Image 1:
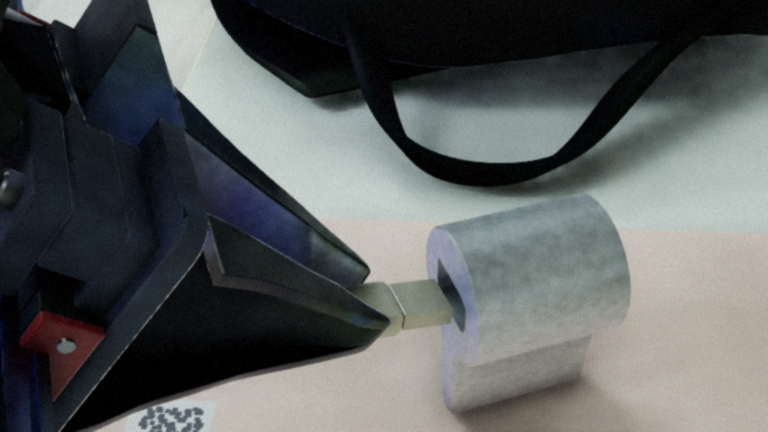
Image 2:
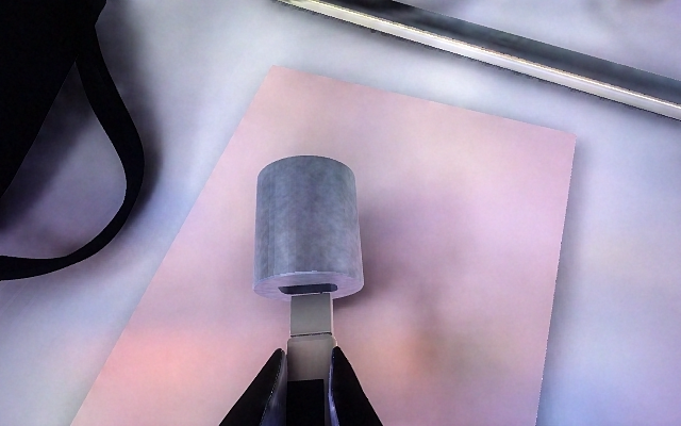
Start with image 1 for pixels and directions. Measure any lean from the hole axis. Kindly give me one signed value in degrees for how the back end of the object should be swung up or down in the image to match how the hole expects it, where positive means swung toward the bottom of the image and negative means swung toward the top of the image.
+5.8°
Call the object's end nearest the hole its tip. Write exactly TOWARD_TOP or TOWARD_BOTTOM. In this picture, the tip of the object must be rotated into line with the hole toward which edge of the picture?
TOWARD_TOP
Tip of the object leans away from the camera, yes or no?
Yes
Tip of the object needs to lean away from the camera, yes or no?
No
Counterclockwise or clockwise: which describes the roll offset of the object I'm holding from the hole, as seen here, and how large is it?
Counterclockwise, 4.2°.
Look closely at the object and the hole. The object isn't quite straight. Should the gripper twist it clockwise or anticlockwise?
clockwise
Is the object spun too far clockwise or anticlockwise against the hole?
anticlockwise
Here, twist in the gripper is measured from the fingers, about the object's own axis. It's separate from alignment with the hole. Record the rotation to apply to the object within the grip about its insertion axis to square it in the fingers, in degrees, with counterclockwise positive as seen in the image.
-6.2°
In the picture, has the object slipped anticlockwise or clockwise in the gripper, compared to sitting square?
anticlockwise
